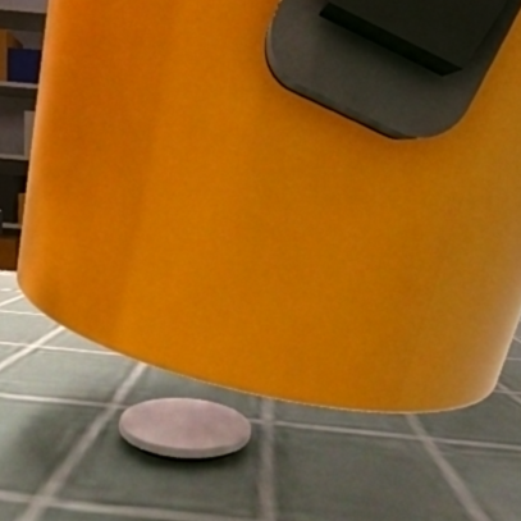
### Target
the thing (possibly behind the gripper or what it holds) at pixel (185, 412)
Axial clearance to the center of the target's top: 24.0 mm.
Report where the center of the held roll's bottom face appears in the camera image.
(253, 310)
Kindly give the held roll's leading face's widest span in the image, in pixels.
487 px
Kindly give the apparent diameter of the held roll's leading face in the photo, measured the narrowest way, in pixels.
124 px
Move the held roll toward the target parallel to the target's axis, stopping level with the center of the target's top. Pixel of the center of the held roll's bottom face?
(243, 418)
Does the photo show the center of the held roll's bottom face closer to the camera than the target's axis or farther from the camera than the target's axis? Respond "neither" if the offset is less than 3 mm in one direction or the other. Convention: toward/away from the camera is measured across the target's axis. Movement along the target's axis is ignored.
neither
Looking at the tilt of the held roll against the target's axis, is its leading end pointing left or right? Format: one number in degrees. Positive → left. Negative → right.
7
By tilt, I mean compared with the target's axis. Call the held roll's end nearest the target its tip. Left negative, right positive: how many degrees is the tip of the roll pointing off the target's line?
-7°
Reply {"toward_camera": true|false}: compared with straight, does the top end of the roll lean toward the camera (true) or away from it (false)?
{"toward_camera": true}
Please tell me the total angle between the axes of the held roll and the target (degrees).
8°
